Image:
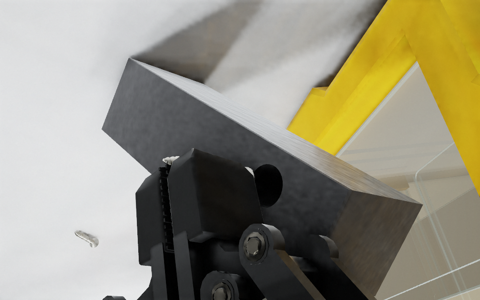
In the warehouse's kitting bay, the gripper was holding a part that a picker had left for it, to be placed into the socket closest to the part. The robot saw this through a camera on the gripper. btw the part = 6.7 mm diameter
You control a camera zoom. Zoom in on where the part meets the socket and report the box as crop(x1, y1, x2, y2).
crop(120, 110, 300, 290)
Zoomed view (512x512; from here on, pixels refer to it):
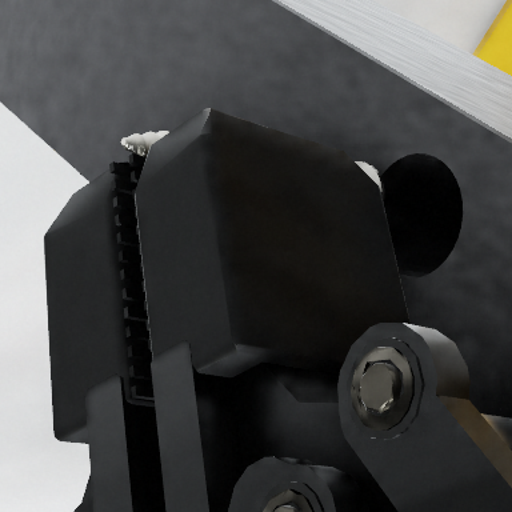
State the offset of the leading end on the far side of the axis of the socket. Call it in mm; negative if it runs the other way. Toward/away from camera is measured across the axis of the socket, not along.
6
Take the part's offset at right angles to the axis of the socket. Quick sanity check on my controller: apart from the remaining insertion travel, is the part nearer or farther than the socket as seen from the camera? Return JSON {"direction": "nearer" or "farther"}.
{"direction": "farther"}
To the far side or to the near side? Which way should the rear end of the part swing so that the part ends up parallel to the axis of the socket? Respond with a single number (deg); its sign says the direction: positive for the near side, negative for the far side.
0
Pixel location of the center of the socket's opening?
x=413, y=215
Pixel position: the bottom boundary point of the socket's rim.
x=403, y=277
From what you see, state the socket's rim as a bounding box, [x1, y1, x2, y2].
[367, 153, 462, 278]
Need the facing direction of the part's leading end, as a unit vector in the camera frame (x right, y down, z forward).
[0.67, 0.21, 0.71]
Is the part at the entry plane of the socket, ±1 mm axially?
yes
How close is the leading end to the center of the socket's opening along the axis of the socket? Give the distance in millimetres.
0 mm
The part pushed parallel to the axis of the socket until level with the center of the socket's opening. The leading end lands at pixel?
x=358, y=201
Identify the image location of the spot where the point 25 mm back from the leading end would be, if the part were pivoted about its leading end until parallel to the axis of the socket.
x=122, y=159
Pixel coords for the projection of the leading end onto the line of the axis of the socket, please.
x=411, y=215
